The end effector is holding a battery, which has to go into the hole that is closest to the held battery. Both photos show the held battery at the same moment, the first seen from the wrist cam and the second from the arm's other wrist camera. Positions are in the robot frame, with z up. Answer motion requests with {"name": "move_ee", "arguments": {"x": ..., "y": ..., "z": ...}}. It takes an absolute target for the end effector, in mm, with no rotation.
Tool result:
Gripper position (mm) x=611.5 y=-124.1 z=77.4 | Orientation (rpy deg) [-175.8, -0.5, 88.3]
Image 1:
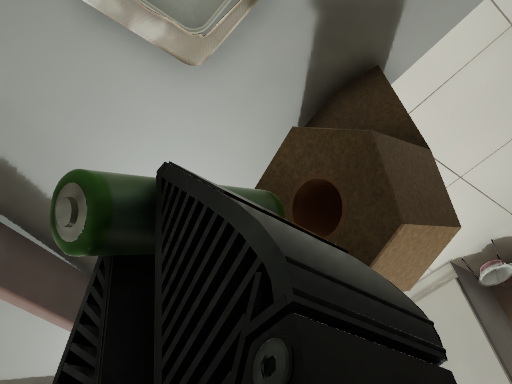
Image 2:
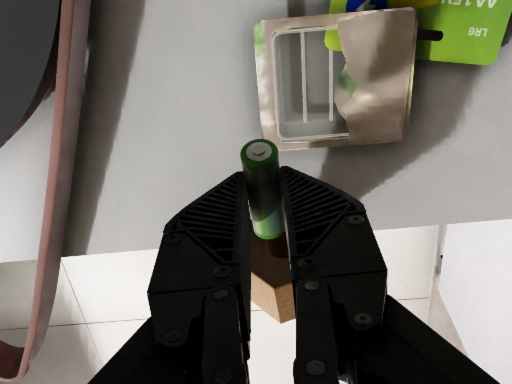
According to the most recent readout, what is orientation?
[-175.8, -0.5, 88.3]

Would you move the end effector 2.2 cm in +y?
{"name": "move_ee", "arguments": {"x": 611.5, "y": -102.1, "z": 77.4}}
